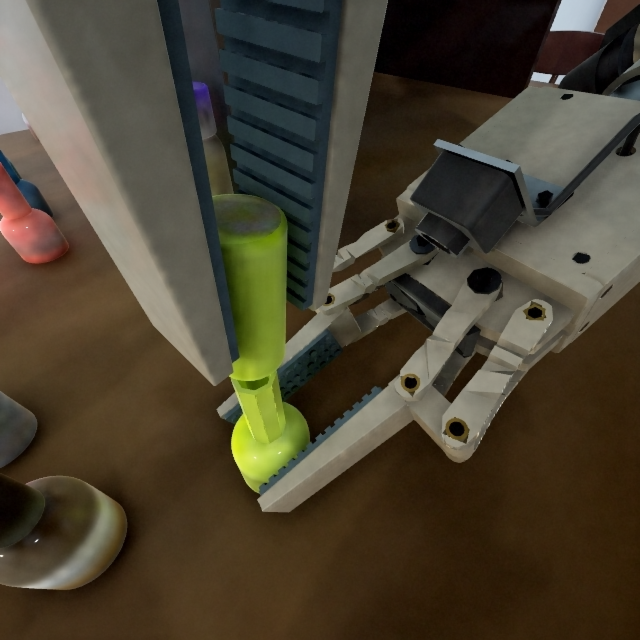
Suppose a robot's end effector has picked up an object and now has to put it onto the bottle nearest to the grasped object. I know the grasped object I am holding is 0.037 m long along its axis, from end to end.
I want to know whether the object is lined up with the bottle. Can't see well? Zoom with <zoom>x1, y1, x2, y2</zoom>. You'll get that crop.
<zoom>50, 210, 350, 510</zoom>
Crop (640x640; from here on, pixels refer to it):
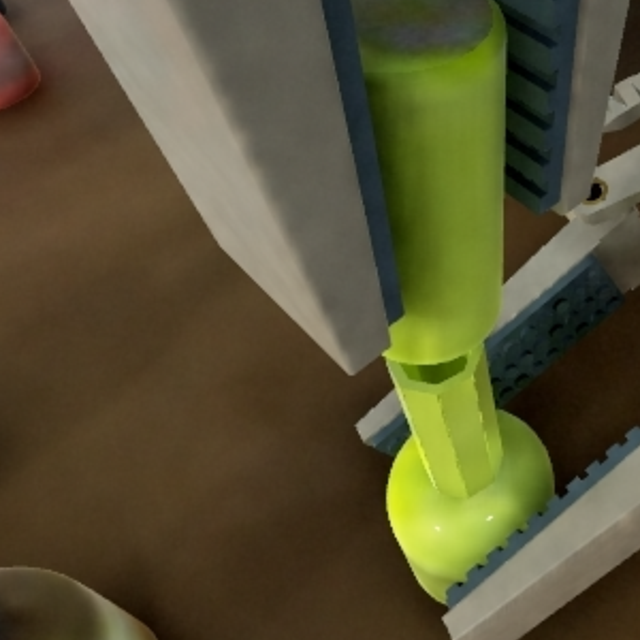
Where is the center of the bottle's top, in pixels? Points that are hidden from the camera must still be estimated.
(435, 352)
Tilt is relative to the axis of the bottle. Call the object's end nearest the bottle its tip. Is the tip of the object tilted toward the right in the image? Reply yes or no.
no
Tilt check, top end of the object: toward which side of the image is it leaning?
Right
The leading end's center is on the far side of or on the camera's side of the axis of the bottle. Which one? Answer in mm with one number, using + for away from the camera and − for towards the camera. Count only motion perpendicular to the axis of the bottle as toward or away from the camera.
-3
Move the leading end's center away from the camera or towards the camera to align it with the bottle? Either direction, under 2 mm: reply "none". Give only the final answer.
Away
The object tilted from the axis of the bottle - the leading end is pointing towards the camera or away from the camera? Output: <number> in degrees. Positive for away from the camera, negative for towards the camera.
2
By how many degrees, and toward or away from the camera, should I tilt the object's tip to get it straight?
2 degrees, toward the camera.
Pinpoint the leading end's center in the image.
(428, 305)
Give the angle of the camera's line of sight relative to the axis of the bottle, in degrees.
35
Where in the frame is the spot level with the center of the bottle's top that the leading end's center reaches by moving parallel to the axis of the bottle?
(445, 371)
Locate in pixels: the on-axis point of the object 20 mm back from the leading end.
(412, 177)
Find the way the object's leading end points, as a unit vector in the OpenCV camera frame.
[-0.08, 0.68, 0.73]
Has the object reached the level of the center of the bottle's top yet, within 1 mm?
No
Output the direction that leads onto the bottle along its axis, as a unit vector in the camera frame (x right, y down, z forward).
[0.00, 0.68, 0.73]
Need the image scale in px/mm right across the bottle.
7.7
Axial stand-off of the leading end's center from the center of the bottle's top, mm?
14 mm
